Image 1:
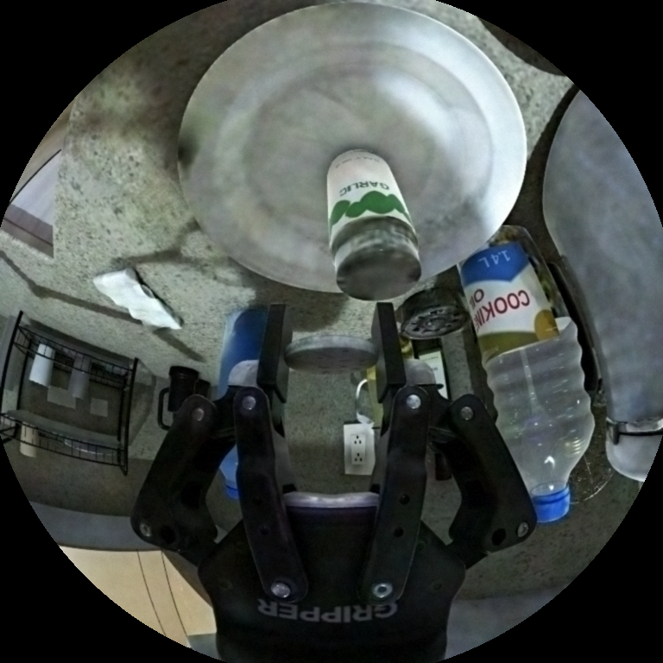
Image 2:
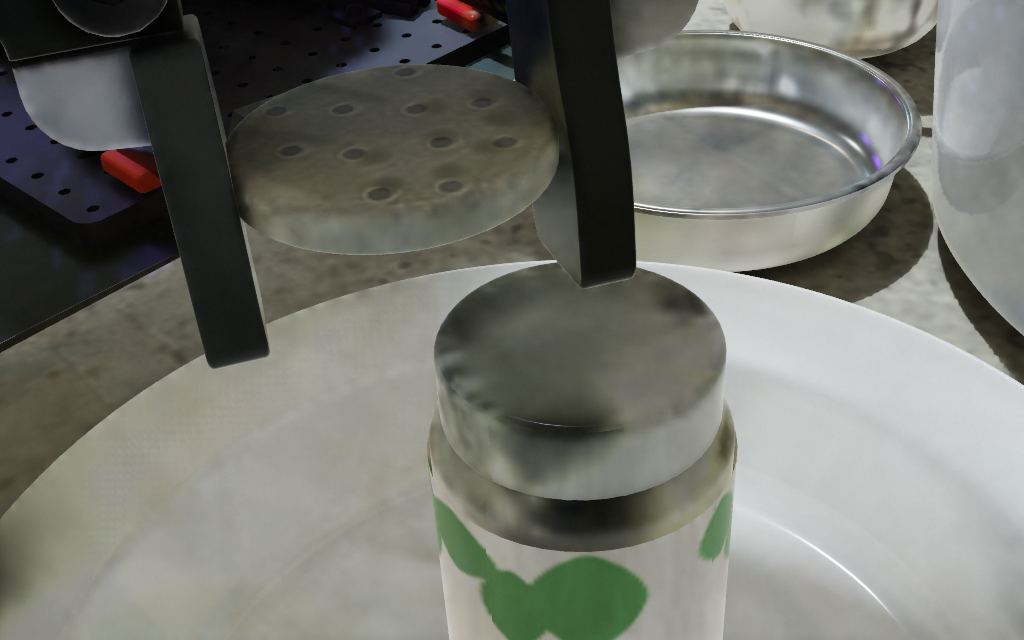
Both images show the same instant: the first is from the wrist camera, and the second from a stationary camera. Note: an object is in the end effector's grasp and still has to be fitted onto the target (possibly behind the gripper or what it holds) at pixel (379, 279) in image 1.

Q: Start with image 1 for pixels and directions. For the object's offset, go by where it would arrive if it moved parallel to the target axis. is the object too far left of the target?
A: yes
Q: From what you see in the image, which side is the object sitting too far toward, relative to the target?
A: The left
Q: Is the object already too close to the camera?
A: No
